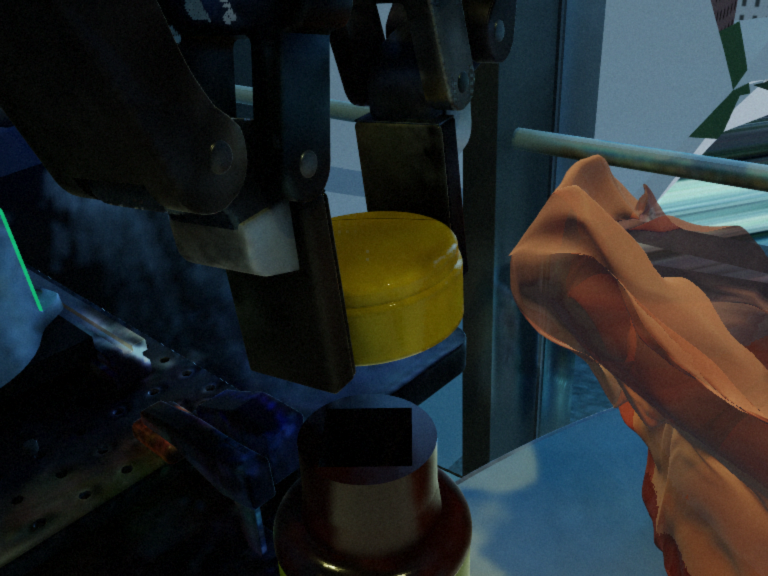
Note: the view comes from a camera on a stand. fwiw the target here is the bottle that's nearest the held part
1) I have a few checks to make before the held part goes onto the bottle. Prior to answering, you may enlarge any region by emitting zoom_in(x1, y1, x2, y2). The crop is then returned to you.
zoom_in(130, 100, 590, 560)
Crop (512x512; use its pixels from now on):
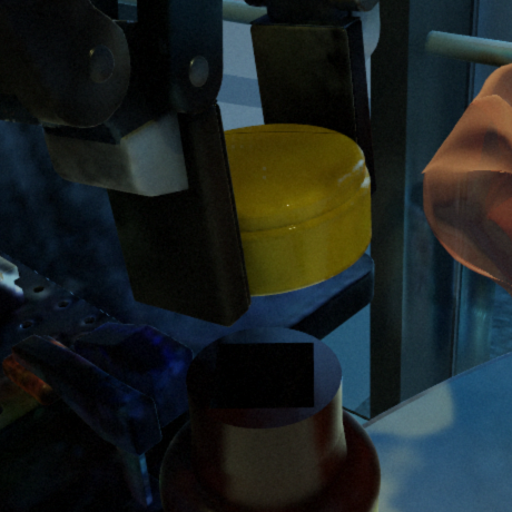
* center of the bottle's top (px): [264, 374]
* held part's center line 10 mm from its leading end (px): [259, 191]
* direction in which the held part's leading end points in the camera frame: [0.11, 0.89, 0.44]
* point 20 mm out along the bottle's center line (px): [259, 295]
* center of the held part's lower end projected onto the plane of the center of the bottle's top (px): [273, 379]
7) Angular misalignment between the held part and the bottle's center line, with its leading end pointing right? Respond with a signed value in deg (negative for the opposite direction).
4
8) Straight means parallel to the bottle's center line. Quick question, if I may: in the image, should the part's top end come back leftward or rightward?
It should come back 4° rightward.
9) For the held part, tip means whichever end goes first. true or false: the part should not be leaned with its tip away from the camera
false
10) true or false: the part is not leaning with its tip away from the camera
true
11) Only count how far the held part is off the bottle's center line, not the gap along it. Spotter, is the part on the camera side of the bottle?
Yes
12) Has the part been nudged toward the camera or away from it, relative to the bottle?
Toward it
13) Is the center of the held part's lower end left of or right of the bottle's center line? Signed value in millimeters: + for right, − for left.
1.9
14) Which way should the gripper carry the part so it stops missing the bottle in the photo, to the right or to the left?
It should carry it to the left.
